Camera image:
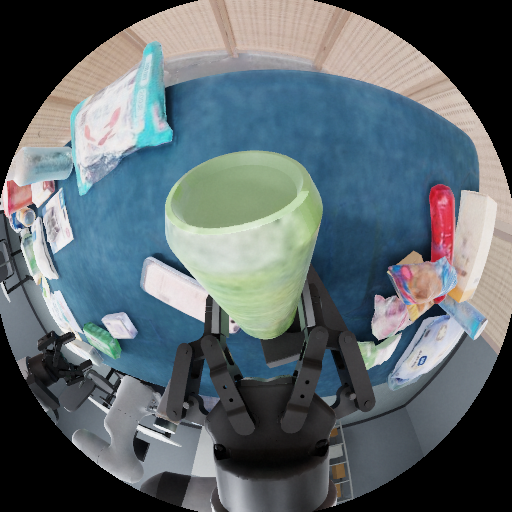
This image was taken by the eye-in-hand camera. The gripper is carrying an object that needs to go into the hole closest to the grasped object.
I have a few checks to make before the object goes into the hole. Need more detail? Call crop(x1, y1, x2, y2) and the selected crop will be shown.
crop(100, 130, 410, 440)
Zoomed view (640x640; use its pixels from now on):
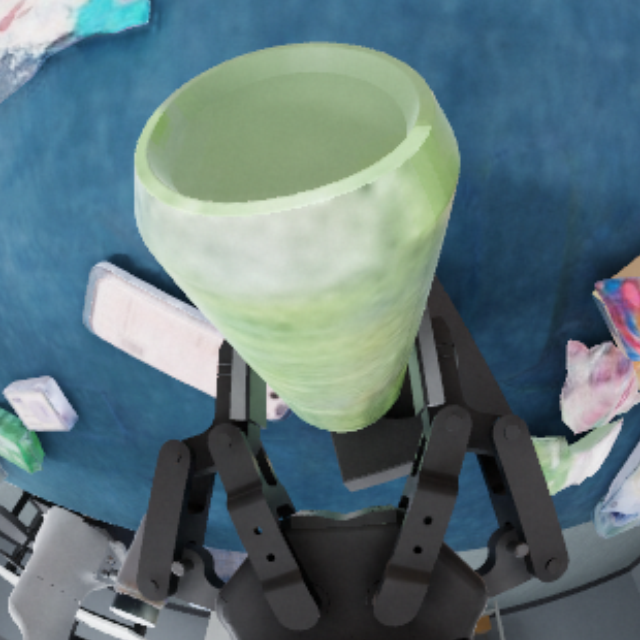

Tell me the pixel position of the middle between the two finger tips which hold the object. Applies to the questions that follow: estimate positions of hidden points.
[332, 328]

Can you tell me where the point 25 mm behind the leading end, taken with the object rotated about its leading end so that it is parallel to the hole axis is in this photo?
[334, 353]

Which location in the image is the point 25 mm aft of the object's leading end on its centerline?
[339, 363]

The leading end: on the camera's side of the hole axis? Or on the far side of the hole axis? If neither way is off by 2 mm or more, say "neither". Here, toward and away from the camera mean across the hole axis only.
camera's side

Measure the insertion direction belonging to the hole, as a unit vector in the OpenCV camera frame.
[0.20, 0.70, 0.69]

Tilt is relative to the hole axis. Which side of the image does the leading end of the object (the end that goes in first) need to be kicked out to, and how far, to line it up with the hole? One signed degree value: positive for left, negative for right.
-3°

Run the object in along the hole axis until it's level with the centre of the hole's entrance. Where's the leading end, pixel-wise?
[345, 385]

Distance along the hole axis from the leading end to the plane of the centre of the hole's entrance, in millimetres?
7.1 mm

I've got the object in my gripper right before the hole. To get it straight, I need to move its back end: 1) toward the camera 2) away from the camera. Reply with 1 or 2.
2

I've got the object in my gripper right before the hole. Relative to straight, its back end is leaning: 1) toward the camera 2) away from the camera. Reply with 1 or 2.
1

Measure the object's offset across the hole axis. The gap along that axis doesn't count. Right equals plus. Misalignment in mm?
-28.3 mm

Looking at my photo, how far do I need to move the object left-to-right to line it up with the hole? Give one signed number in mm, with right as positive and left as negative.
+28.3 mm

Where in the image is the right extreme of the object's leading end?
[397, 369]

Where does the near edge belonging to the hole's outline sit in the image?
[410, 417]

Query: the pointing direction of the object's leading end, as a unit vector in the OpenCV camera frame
[0.12, 0.56, 0.82]
